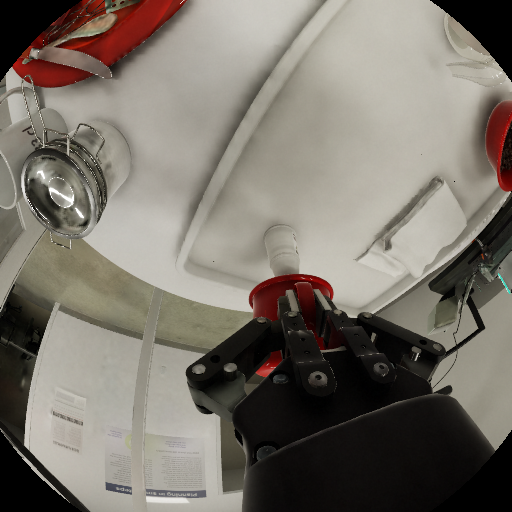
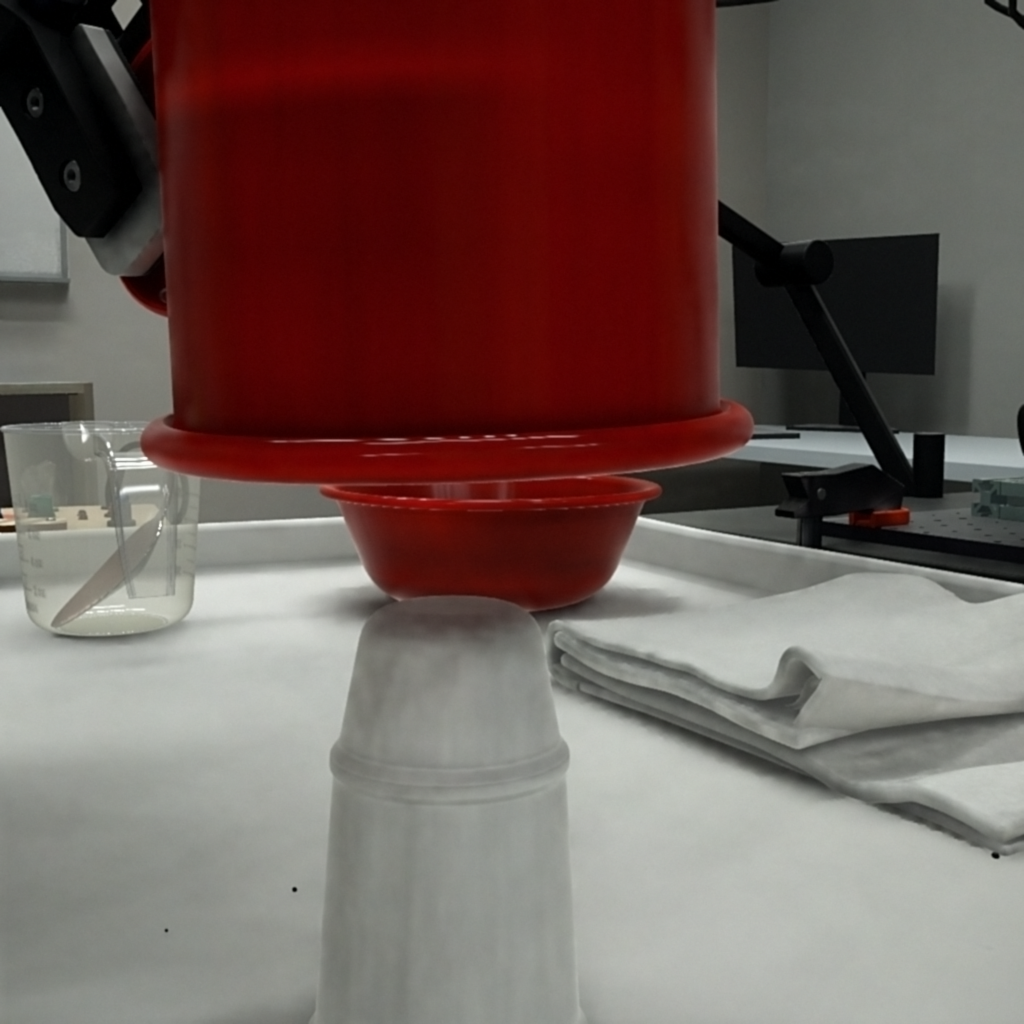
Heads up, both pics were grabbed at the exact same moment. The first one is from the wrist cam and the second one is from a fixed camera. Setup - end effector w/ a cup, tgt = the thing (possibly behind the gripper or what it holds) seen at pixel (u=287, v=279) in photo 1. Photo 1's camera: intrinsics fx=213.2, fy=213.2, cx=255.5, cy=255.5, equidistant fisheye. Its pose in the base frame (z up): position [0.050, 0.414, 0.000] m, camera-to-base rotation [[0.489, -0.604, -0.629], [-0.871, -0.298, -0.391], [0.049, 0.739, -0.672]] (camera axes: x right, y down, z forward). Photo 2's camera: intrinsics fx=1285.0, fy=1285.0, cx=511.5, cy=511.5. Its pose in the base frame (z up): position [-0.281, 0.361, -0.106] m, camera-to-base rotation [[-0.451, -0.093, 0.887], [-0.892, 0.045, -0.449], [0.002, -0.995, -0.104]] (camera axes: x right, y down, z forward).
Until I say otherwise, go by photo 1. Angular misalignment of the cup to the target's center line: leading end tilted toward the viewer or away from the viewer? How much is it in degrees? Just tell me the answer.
0 degrees
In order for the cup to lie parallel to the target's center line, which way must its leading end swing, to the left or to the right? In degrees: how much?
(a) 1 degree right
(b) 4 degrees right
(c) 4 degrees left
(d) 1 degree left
c
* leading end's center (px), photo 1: (291, 297)
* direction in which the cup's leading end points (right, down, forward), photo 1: [0.01, -0.75, 0.66]
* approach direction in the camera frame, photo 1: [-0.05, -0.74, 0.67]
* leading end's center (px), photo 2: (450, 447)
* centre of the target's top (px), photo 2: (450, 605)
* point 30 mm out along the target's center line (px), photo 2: (450, 412)
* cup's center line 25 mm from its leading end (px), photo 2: (445, 282)
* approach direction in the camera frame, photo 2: [0.00, 0.99, 0.10]
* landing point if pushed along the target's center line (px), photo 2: (450, 605)
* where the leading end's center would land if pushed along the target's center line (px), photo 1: (288, 279)
